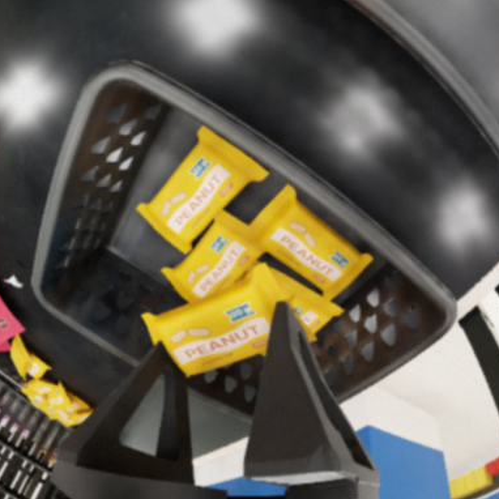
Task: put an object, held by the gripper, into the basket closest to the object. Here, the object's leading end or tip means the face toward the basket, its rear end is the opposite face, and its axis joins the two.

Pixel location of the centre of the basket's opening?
(220, 317)

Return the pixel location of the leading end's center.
(223, 322)

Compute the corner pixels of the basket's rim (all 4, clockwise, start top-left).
(106, 69), (453, 319), (277, 429), (37, 297)

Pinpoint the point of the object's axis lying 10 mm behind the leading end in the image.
(217, 336)

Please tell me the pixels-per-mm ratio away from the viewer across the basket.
1.5

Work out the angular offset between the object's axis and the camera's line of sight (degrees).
40 degrees

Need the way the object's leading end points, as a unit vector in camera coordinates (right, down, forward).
[0.23, -0.40, 0.89]

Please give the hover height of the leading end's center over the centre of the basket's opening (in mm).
3 mm

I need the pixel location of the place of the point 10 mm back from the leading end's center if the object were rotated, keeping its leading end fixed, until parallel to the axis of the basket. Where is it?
(218, 338)

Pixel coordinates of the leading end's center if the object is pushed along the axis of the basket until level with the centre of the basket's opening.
(224, 318)

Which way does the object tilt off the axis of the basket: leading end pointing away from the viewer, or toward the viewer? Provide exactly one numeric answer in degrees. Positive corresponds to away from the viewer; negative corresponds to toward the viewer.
7

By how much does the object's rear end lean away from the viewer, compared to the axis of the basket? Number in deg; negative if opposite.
-7

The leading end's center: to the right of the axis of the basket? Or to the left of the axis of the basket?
right

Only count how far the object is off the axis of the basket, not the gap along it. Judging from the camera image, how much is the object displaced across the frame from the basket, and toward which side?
2 mm toward the right

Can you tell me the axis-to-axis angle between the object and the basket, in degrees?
8 degrees
